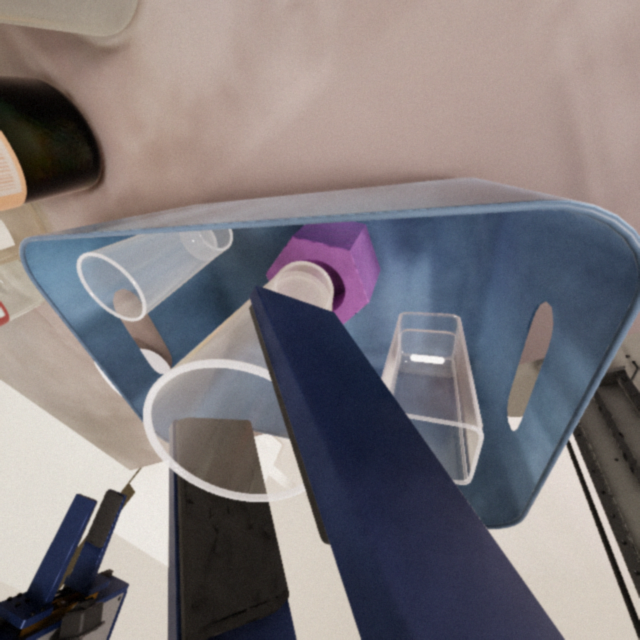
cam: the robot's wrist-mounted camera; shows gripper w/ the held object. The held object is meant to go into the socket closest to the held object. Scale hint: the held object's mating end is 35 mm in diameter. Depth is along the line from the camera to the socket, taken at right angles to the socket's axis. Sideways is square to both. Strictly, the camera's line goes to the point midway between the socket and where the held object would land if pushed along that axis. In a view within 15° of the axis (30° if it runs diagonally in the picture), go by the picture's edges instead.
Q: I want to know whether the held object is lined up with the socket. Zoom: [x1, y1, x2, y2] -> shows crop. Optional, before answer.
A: [40, 180, 400, 540]
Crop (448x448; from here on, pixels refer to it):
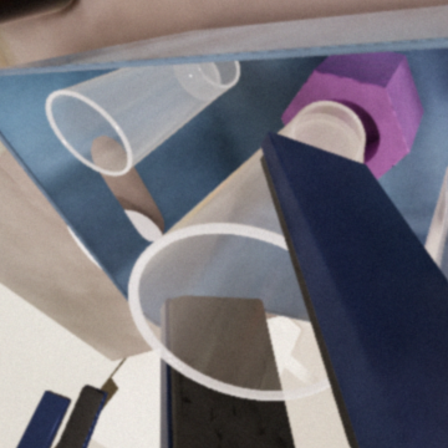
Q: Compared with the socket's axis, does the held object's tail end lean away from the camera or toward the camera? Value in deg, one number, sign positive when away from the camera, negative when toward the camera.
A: -15.7
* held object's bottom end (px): (328, 137)
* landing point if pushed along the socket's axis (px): (333, 130)
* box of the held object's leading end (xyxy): [291, 100, 365, 171]
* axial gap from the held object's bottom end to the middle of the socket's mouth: 6.8 mm
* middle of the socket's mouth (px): (342, 134)
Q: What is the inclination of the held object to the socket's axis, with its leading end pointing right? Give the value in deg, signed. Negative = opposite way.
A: -4.6
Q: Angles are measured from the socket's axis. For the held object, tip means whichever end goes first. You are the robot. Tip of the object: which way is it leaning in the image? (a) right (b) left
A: b
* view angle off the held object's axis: 22.0°
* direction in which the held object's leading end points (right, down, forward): [0.11, -0.43, 0.89]
